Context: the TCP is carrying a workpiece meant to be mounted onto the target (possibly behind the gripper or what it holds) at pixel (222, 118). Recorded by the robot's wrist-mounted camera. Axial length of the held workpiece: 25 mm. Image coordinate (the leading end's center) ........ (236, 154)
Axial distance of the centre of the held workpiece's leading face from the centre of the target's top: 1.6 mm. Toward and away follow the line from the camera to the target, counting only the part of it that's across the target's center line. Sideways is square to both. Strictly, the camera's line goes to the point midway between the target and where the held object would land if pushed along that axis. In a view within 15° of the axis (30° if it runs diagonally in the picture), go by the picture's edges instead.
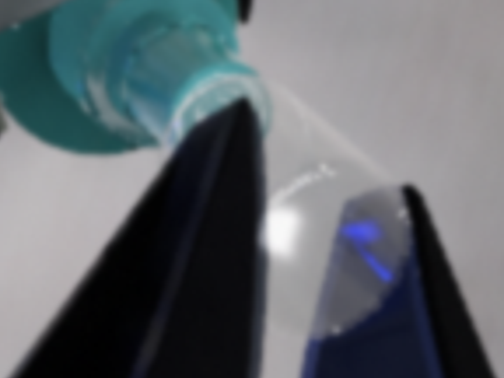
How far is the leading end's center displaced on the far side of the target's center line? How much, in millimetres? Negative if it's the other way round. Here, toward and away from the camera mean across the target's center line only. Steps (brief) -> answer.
Leading end at (236, 154), target at (222, 118)
Gap along the axis ≈ 1.6 mm
Pushed straight on, it lands at (231, 149)
Its miss has a component of 26.6 px further from the camera
Scale that way ≈ 6.96 px/mm
Offset = 26.6 / 6.96 = 3.8 mm
Final answer: 3.8
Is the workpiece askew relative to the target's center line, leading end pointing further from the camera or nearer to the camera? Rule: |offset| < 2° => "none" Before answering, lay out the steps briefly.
If it were straight, the workpiece would be seen about 32° from end-on
It's seen about 31° from end-on
Its rear end leans 32 - 31 = 1° nearer to the camera, so its leading end points further from the camera
Final answer: none
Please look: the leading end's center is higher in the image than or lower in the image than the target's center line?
Lower
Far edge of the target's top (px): (259, 153)
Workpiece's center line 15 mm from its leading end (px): (286, 206)
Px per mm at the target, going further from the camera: 7.0
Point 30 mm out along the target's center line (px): (341, 224)
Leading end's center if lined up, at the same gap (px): (227, 123)
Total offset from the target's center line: 4.3 mm
